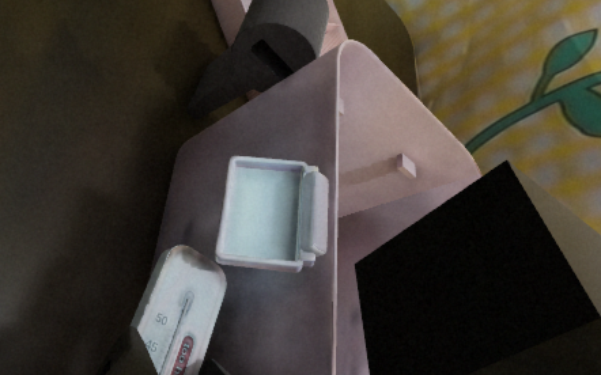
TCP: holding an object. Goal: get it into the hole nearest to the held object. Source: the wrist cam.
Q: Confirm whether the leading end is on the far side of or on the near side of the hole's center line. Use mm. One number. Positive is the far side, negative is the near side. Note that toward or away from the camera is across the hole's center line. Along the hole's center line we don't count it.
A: -5.0
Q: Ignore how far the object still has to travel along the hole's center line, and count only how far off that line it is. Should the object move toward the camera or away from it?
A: away
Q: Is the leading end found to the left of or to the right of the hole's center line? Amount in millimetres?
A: Left, 3.3 mm
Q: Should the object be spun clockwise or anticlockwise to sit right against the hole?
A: clockwise
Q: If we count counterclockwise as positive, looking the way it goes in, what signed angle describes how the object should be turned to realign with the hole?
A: -5°
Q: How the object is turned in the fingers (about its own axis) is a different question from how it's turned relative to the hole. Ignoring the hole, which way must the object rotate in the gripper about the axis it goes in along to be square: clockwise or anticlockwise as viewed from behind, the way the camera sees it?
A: anticlockwise
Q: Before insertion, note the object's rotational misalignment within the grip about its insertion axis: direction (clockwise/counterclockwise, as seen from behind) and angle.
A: Clockwise, 6°
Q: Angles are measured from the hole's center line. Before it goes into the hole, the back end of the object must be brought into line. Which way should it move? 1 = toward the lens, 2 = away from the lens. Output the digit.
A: 1
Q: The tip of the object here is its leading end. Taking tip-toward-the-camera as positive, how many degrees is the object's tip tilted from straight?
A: 4 degrees
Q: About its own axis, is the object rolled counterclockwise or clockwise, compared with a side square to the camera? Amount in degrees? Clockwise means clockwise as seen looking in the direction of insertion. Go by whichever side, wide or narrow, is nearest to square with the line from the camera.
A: Clockwise, 26 degrees
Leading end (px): [198, 257]
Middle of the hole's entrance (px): [272, 61]
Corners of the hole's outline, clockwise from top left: [248, 48], [262, 38], [296, 74], [282, 83]
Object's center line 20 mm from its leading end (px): [181, 302]
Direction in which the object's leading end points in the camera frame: [0.31, -0.78, 0.54]
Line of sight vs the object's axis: 65 degrees
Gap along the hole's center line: 141.6 mm
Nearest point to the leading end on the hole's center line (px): [204, 265]
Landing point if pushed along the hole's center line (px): [269, 53]
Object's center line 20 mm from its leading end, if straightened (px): [182, 301]
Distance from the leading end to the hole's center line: 6.0 mm
